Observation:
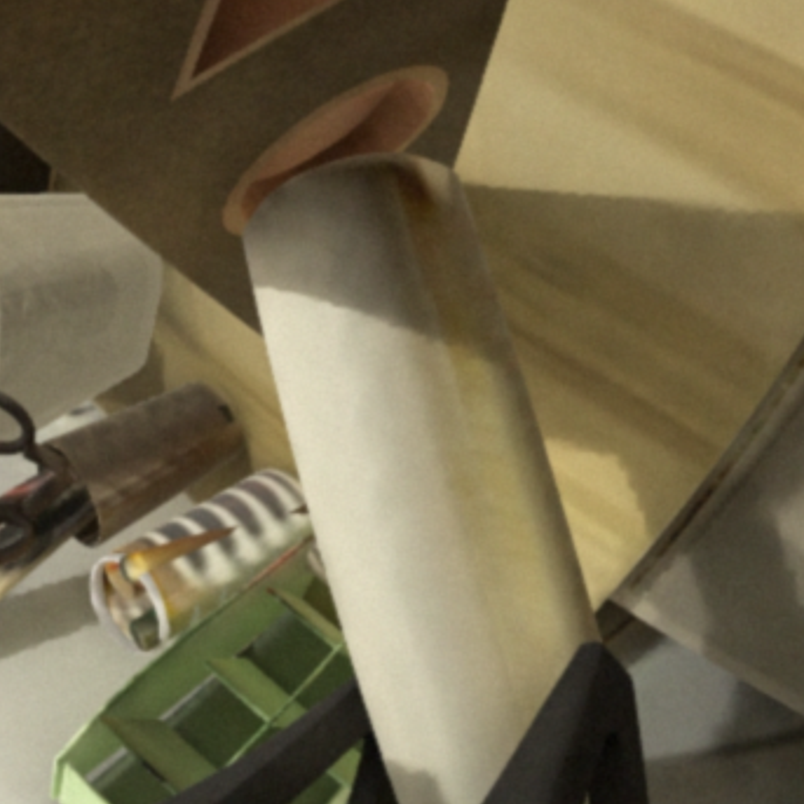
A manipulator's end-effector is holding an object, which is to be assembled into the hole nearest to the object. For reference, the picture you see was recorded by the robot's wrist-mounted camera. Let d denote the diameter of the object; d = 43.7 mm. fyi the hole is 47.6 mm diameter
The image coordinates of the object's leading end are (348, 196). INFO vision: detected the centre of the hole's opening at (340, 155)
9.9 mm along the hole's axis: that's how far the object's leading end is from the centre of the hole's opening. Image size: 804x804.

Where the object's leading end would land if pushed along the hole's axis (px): (321, 157)
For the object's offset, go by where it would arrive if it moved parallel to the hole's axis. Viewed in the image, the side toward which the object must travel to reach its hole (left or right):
Right
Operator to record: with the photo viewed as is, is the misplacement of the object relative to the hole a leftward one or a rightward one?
Leftward
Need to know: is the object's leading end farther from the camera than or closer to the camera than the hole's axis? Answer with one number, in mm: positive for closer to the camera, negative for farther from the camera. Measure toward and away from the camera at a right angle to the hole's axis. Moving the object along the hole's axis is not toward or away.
6.1
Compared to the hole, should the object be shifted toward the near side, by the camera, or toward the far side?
Toward the far side, 6.1 mm.
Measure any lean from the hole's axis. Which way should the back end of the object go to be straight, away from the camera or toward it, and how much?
Away from the camera, 8 degrees.
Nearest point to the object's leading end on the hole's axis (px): (367, 193)
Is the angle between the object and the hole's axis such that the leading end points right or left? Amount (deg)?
18° right
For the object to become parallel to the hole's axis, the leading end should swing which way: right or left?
Left
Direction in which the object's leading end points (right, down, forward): [-0.27, -0.92, 0.29]
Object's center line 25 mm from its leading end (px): (381, 316)
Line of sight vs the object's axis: 68°
